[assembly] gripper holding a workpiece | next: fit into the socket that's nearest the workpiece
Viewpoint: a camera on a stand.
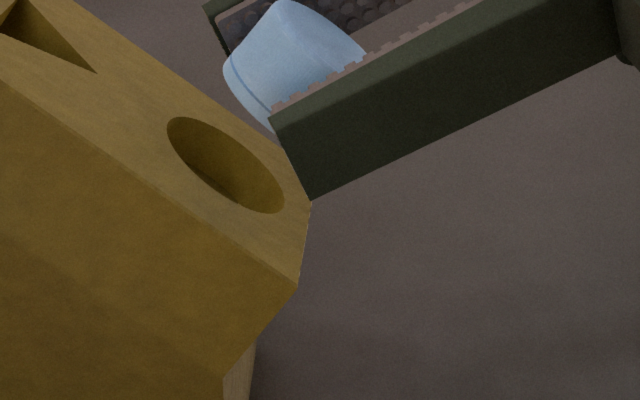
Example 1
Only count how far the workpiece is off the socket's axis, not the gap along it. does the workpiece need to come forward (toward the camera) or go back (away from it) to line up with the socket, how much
back, 4.6 mm
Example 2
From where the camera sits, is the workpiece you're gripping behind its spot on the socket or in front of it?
In front
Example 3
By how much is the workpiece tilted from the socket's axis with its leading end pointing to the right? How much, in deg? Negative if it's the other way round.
-1
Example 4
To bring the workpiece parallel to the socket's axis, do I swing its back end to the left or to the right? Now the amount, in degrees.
1° left
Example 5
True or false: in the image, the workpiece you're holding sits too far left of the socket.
False
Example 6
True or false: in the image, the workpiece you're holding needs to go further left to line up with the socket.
True
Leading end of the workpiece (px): x=280, y=109
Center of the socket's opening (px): x=226, y=164
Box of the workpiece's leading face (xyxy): [221, 60, 337, 159]
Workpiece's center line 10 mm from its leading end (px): x=308, y=75
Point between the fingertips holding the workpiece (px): x=266, y=94
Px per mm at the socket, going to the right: 4.5
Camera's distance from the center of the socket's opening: 32.0 cm
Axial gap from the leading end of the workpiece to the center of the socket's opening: 19.6 mm
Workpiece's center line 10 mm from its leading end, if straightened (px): x=307, y=74
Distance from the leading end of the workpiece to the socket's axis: 5.0 mm
